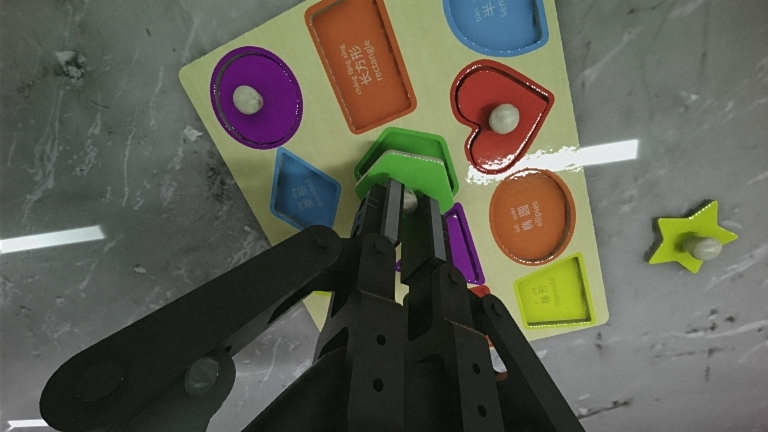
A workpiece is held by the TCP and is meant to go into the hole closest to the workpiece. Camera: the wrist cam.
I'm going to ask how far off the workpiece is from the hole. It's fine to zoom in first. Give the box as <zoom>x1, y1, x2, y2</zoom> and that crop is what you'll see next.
<zoom>320, 100, 530, 310</zoom>
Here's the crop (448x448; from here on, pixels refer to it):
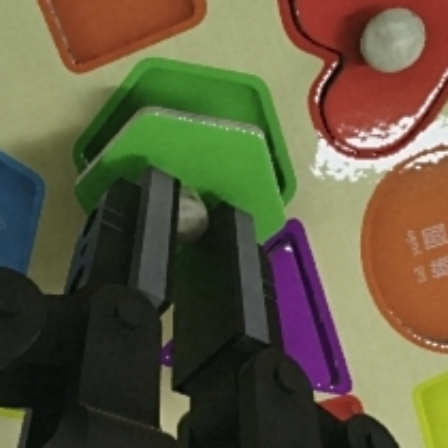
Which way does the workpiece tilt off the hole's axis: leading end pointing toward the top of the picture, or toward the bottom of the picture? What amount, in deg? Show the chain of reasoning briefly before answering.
Leading end at (181, 197)
10 mm back along its center line: (181, 224)
If it were straight, that would be at (181, 208)
The difference has a component of 16.1 px toward the bottom of the picture
At about 4.33 px/mm, that's 16.1 / 4.33 = 3.7 mm
Its tail end leans asin(3.7 / 10) = 22° that way, so its leading end points toward the top of the picture
So: Up, 22°
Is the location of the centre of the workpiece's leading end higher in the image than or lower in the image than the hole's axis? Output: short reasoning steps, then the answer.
Leading end at (181, 197), hole at (184, 170)
Gap along the axis ≈ 13.8 mm
Pushed straight in, it lands at (181, 184)
Its miss has a component of 13.9 px toward the bottom of the picture
Scale that way ≈ 3.81 px/mm
Offset = 13.9 / 3.81 = 3.6 mm
So: Lower
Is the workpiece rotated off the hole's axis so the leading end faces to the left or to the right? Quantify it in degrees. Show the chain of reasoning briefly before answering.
Leading end at (181, 197)
10 mm back along its center line: (181, 224)
If it were straight, that would be at (181, 208)
The difference has a component of 0.7 px to the right
At about 4.51 px/mm, that's 0.7 / 4.51 = 0.2 mm
Its tail end leans asin(0.2 / 10) = 1° that way, so its leading end points to the left
So: Left, 1°
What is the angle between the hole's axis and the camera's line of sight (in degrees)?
12°
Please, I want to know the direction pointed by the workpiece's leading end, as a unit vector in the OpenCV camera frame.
[0.06, -0.66, 0.75]
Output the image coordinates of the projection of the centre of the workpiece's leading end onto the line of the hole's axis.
(183, 182)
